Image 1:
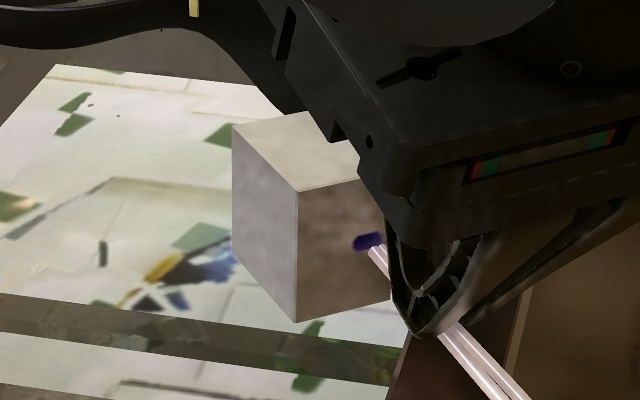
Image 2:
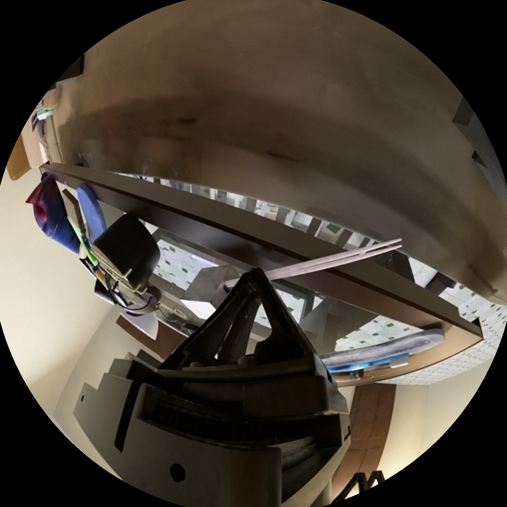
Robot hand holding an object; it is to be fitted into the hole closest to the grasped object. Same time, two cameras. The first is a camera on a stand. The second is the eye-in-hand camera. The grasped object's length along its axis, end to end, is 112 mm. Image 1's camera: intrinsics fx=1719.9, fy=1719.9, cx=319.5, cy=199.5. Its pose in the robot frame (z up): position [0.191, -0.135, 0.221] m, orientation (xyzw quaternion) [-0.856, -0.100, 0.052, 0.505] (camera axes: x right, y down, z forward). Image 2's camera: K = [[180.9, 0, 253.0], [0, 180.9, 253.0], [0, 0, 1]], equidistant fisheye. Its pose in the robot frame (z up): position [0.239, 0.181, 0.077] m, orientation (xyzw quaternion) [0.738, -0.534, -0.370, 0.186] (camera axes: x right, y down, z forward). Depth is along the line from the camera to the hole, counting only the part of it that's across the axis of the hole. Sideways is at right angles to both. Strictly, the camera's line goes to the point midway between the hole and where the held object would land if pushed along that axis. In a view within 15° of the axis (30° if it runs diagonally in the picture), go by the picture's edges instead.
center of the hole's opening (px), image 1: (366, 241)
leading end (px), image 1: (377, 250)
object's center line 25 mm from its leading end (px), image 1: (433, 312)
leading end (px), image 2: (227, 284)
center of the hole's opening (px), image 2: (226, 289)
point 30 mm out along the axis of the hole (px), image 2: (262, 288)
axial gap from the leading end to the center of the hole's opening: 0.8 mm
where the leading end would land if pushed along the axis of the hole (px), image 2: (226, 284)
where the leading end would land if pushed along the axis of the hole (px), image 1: (375, 248)
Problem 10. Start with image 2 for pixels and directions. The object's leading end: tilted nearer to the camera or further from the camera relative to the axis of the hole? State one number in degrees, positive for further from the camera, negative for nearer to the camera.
-3
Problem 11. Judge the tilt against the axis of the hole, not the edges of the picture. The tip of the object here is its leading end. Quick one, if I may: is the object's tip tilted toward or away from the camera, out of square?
Toward
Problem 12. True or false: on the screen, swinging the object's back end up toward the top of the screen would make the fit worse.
True
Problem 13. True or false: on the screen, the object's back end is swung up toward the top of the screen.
True
